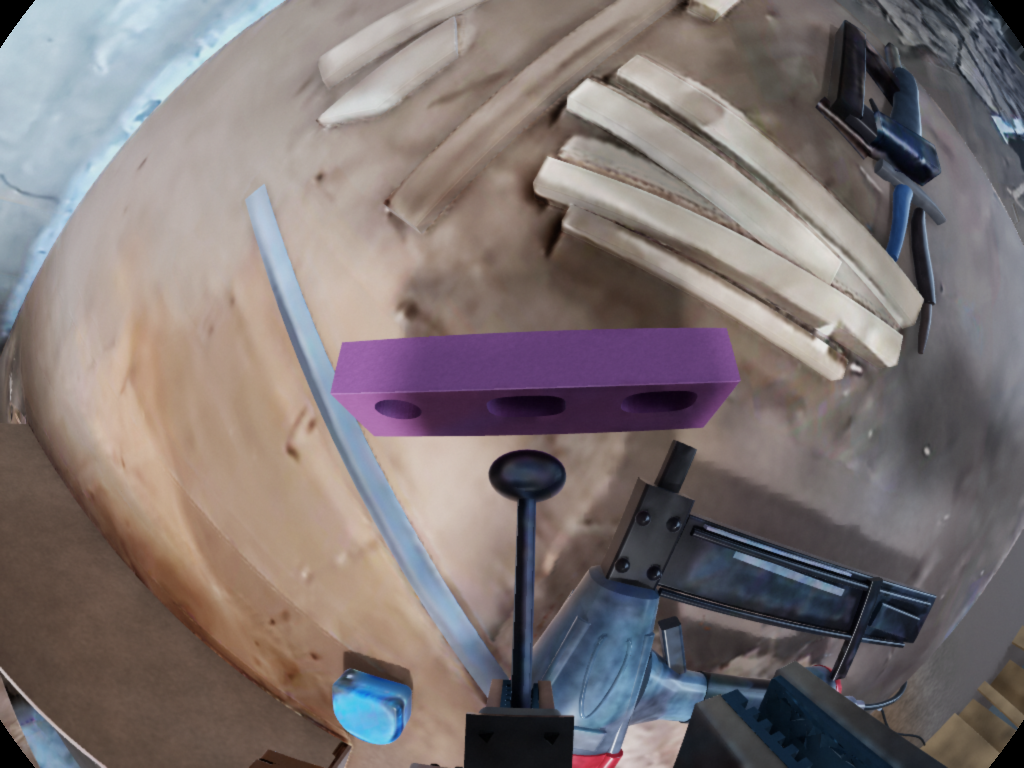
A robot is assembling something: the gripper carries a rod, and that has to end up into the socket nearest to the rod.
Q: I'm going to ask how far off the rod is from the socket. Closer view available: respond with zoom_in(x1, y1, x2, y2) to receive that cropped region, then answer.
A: zoom_in(310, 280, 730, 700)
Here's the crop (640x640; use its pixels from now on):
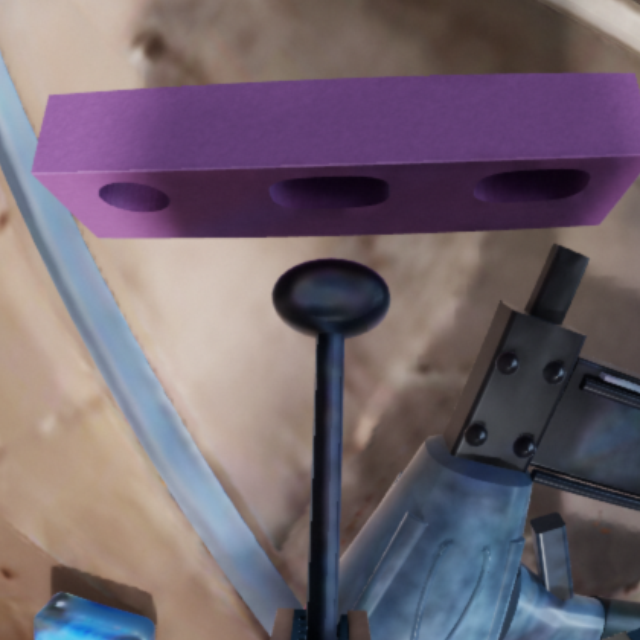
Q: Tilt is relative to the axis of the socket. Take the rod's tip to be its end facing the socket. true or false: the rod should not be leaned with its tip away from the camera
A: true
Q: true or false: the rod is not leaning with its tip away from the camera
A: false
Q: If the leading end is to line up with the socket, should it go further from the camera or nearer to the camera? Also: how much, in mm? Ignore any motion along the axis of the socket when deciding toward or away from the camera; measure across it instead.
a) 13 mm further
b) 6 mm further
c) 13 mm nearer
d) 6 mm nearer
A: c
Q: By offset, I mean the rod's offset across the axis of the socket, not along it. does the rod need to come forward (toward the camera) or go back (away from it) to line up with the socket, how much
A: forward, 13 mm
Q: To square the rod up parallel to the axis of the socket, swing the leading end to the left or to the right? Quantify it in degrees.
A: left, 1 deg
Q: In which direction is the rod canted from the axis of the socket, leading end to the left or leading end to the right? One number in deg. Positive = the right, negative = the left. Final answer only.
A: 1
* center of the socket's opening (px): (330, 193)
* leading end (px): (331, 263)
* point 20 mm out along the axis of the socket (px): (330, 250)
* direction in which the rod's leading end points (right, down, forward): [0.04, -0.85, 0.52]
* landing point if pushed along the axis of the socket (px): (331, 208)
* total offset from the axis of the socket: 13 mm
